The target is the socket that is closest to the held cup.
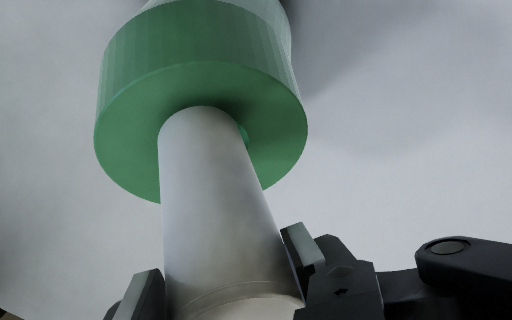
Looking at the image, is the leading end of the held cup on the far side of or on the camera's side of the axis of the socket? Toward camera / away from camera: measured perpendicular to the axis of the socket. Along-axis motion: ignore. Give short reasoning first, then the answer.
Leading end at [198, 138], socket at [204, 146]
Gap along the axis ≈ 5.9 mm
Pushed straight in, it lands at [197, 126]
Its miss has a component of 20.7 px towards the camera
Scale that way ≈ 1.88 px/mm
Offset = 20.7 / 1.88 = 11.0 mm
Final answer: camera's side
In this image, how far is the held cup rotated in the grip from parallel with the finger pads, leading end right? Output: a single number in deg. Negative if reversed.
-1
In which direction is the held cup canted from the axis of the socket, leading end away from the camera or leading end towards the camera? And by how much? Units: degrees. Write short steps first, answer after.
Leading end at [198, 138]
50 mm back along its center line: [222, 248]
If it were straight, that would be at [210, 265]
The difference has a component of 12.9 px towards the camera
At about 1.79 px/mm, that's 12.9 / 1.79 = 7.2 mm
Its rear end leans asin(7.2 / 50) = 8° that way, so its leading end points away from the camera
Final answer: away, 8 deg
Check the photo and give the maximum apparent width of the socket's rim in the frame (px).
91 px
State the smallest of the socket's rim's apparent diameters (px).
61 px
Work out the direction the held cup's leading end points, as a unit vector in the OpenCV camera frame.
[-0.22, -0.64, 0.74]
